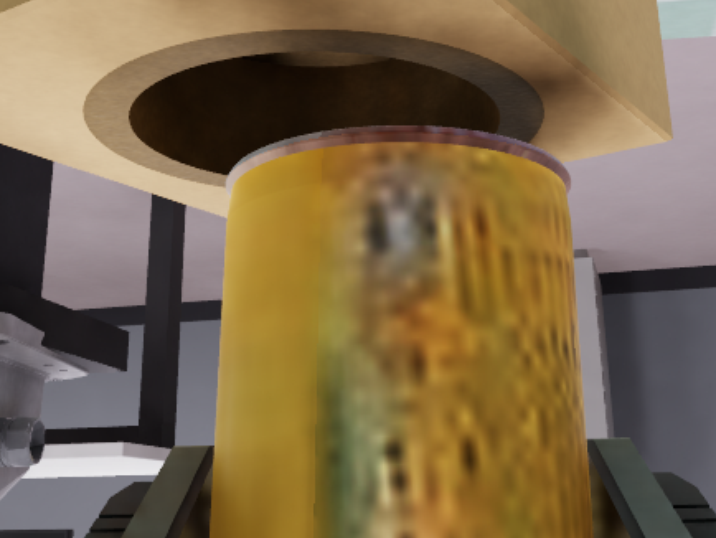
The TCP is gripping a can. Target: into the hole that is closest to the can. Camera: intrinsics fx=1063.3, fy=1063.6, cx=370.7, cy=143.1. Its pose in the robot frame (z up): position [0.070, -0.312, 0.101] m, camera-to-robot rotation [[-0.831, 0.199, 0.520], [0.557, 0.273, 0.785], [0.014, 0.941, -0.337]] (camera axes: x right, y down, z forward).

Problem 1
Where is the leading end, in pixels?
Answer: [397, 184]
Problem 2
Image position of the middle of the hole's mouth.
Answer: [316, 128]
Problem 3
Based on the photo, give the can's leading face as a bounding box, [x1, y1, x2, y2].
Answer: [225, 123, 570, 229]
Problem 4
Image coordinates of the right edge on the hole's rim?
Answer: [498, 126]
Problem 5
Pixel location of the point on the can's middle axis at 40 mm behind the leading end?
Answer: [400, 468]
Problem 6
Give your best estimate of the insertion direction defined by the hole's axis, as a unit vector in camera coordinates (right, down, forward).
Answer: [-0.01, -0.94, 0.34]
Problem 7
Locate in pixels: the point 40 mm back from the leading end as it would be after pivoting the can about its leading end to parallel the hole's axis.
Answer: [404, 468]
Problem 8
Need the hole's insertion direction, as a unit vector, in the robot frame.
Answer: [0.00, 0.00, -1.00]
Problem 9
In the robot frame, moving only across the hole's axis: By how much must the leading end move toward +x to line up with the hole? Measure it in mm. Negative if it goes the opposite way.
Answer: 8.1
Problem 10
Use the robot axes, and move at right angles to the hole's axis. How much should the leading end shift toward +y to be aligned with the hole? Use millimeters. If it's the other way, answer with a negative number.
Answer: -9.3
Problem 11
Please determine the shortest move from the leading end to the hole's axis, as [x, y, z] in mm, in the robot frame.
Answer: [8.1, -9.3, 0.0]
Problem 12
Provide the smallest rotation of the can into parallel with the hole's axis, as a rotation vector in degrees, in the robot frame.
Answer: [-1, -1, 0]
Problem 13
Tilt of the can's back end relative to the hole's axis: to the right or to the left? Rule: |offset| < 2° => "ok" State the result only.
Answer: ok
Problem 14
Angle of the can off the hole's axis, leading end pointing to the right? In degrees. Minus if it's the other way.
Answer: 0.9
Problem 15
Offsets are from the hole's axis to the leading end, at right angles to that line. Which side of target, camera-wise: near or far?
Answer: Far.
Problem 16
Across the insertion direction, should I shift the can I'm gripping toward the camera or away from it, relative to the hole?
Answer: I should shift it toward the camera.
